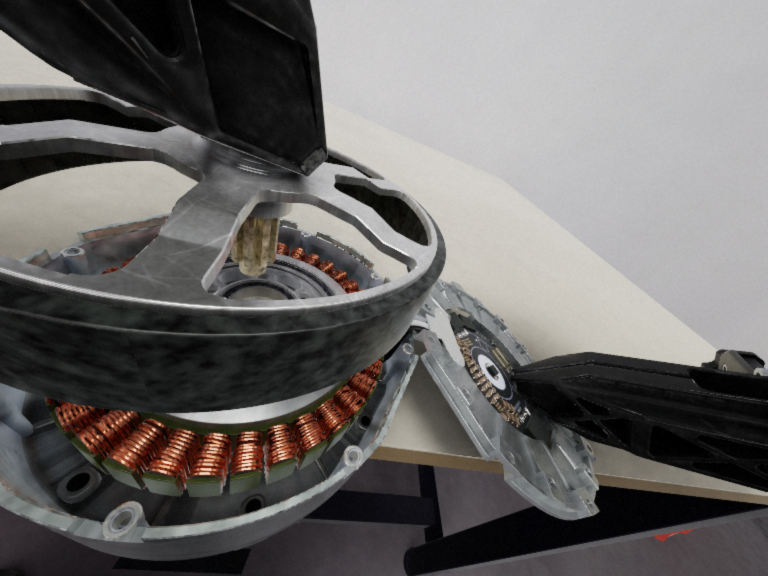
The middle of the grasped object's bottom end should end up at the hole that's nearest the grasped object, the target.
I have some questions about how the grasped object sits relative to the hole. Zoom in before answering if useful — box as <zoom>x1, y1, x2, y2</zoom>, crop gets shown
<zoom>160, 160, 410, 410</zoom>
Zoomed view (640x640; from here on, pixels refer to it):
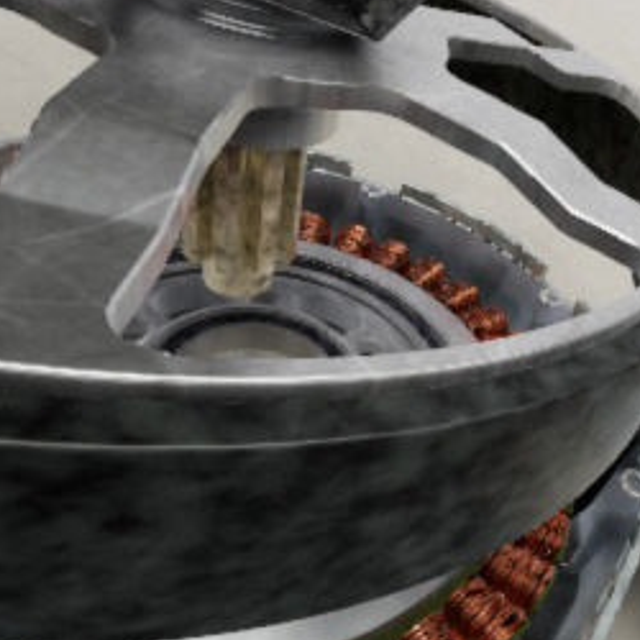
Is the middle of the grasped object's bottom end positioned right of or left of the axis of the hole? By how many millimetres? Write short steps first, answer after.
Lower end at (237, 279), hole at (255, 372)
Gap along the axis ≈ 9.5 mm
Pushed straight in, it lands at (232, 345)
Its miss has a component of 25.4 px left
Scale that way ≈ 10.11 px/mm
Offset = 25.4 / 10.11 = 2.5 mm
Answer: Left, 2.5 mm
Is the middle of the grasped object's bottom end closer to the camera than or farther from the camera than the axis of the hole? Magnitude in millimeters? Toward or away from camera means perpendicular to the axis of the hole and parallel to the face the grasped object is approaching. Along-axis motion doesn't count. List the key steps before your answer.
Lower end at (237, 279), hole at (255, 372)
Gap along the axis ≈ 9.5 mm
Pushed straight in, it lands at (232, 345)
Its miss has a component of 25.4 px farther from the camera
Scale that way ≈ 6.44 px/mm
Offset = 25.4 / 6.44 = 3.9 mm
Answer: Farther, 3.9 mm
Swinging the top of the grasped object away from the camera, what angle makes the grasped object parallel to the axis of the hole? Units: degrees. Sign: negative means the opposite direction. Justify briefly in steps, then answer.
Lower end at (237, 279)
20 mm back along its center line: (247, 95)
If it were straight, that would be at (251, 98)
The difference has a component of 1.7 px farther from the camera
At about 5.15 px/mm, that's 1.7 / 5.15 = 0.3 mm
Its top leans asin(0.3 / 20) = 1° that way, so its lower end points closer to the camera
Answer: -1
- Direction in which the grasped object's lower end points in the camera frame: [-0.33, 0.74, 0.58]
